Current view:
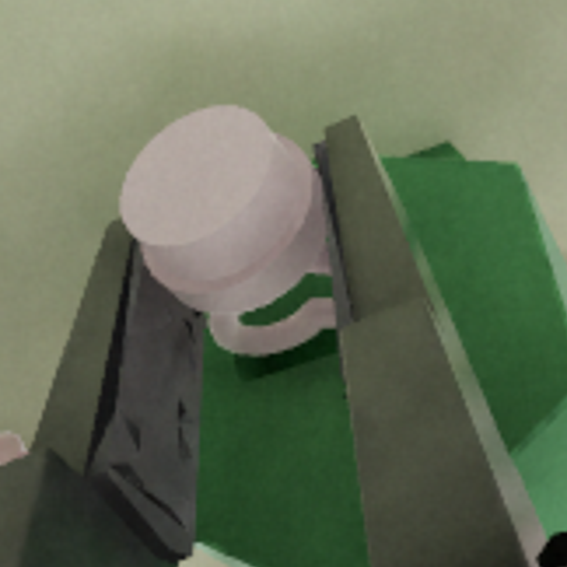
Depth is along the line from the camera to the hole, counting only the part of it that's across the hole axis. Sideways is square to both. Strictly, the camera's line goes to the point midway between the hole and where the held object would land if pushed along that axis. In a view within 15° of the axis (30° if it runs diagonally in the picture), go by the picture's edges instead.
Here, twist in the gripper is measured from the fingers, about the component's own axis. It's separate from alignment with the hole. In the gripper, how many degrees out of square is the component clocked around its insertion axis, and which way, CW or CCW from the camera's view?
6° CW
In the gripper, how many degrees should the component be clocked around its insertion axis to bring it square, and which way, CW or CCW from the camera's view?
6° CCW
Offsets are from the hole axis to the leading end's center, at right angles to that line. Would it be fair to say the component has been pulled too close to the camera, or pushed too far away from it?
pulled
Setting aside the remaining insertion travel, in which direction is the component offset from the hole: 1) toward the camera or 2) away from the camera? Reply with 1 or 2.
1
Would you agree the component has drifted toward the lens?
Yes
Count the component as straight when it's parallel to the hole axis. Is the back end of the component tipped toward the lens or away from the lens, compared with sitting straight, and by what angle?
Toward the lens, 5°
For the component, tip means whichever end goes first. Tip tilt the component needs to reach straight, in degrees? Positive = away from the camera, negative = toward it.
-5°
